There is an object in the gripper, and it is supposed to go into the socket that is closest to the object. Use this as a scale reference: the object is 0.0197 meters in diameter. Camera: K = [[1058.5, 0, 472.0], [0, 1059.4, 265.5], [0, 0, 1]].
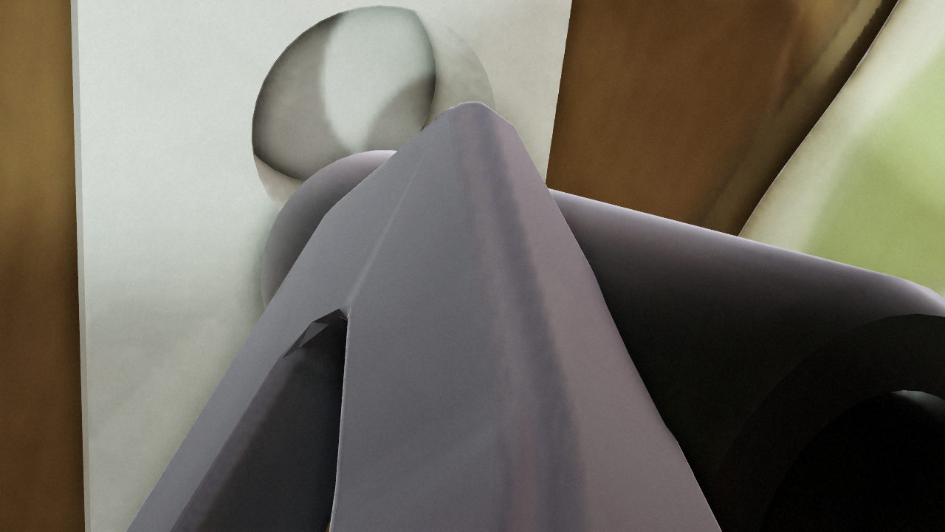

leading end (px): (371, 267)
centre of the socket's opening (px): (378, 132)
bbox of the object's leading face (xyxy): [258, 151, 475, 379]
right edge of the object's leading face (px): (476, 249)
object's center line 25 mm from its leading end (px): (512, 344)
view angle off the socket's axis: 21.9°
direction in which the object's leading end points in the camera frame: [-0.43, -0.19, 0.88]
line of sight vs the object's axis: 23.5°
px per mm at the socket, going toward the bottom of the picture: 11.3
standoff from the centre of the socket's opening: 6.6 mm
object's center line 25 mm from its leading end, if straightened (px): (469, 423)
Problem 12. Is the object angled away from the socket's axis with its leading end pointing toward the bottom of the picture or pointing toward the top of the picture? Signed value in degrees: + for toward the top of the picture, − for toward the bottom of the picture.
-10.9
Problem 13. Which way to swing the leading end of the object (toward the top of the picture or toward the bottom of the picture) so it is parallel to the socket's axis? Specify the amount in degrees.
10.9° up
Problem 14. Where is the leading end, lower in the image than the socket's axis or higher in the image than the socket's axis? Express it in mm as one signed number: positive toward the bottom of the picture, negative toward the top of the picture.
9.4
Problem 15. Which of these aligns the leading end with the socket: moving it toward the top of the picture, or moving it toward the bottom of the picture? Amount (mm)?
9.4 mm up
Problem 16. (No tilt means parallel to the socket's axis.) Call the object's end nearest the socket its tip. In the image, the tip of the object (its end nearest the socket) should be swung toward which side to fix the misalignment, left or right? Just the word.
right
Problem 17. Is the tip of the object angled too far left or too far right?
Too far left
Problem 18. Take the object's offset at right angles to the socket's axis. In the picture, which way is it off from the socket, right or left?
left
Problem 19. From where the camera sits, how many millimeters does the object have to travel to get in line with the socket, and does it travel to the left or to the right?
2.6 mm, to the right
